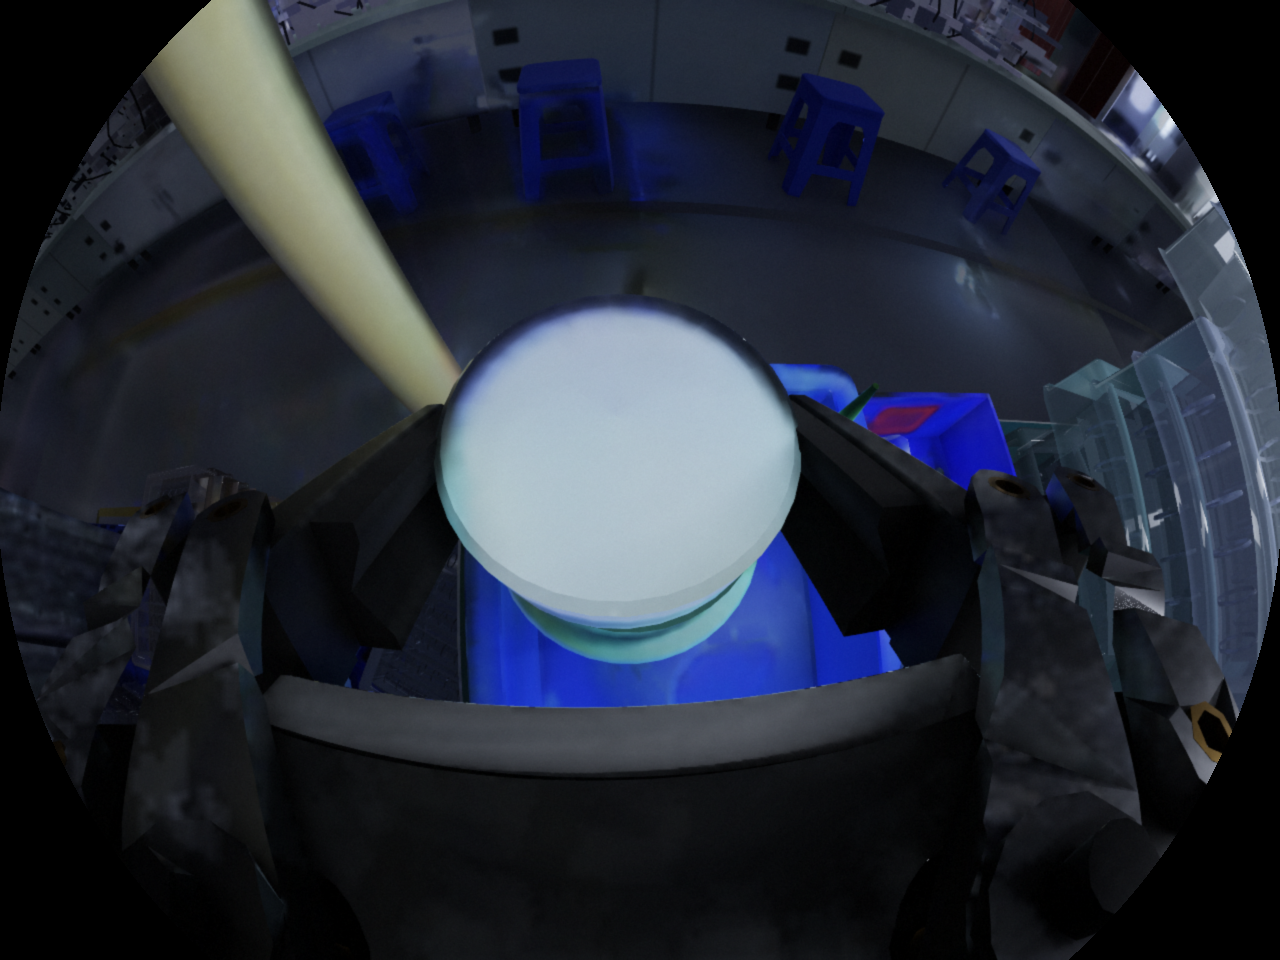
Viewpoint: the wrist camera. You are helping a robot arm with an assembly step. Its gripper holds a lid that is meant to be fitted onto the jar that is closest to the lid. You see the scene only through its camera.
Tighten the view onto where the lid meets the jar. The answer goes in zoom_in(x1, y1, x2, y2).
zoom_in(390, 240, 910, 760)
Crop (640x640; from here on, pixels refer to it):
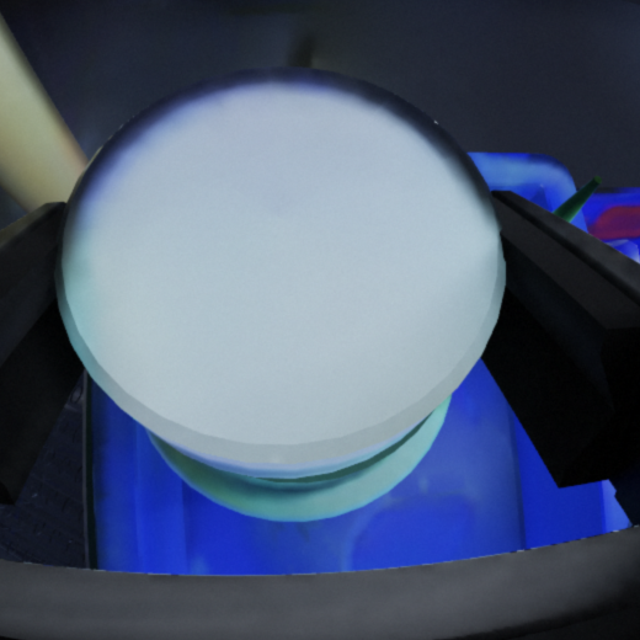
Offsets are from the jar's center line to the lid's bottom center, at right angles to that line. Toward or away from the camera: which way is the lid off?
Away from the camera
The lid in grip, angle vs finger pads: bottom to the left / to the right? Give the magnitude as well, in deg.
0°
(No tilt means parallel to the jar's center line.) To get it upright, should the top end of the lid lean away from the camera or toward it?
toward
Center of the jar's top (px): [296, 310]
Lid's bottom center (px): [280, 280]
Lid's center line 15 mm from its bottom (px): [279, 234]
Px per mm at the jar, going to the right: 5.6
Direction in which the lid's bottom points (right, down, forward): [-0.03, 0.42, 0.91]
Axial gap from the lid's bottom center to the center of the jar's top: 5.6 mm
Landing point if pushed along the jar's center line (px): [281, 290]
